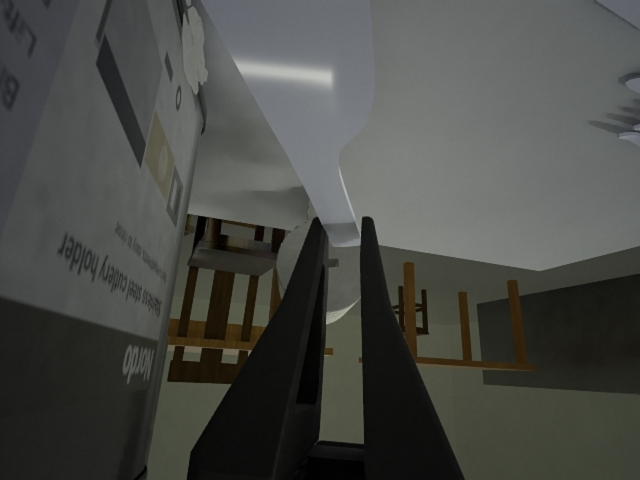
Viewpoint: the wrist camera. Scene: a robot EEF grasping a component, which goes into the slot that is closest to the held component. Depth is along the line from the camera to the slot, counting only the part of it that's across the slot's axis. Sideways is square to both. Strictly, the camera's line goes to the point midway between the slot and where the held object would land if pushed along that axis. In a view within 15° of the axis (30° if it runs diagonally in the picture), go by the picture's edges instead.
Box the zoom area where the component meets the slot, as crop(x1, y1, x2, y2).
crop(280, 180, 400, 300)
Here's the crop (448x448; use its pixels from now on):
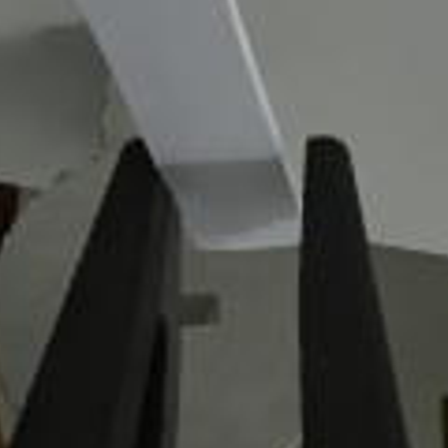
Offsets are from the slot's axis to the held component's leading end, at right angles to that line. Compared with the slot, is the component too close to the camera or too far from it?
Too close
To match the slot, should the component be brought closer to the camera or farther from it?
Farther
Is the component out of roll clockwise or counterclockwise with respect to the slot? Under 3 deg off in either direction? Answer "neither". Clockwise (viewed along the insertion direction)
neither
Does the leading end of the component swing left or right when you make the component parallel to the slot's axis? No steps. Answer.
Left
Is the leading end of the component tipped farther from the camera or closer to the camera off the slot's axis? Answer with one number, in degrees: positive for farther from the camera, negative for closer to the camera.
+9
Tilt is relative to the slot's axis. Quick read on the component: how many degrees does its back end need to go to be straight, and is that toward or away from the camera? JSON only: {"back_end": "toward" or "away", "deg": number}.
{"back_end": "away", "deg": 9}
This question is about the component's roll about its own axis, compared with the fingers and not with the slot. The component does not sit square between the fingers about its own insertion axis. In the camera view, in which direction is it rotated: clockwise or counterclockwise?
Counterclockwise
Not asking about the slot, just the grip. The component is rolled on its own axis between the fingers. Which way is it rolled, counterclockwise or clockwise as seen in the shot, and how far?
Counterclockwise, 5°
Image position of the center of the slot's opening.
(168, 311)
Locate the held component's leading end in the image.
(252, 241)
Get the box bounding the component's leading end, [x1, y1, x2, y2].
[208, 228, 298, 253]
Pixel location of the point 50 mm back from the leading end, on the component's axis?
(212, 96)
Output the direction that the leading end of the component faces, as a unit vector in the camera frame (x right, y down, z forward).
[0.13, 0.23, 0.96]
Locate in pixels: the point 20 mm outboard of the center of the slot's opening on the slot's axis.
(183, 269)
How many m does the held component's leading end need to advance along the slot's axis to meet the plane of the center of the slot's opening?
0.041 m
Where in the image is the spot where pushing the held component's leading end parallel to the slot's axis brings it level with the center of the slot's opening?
(209, 334)
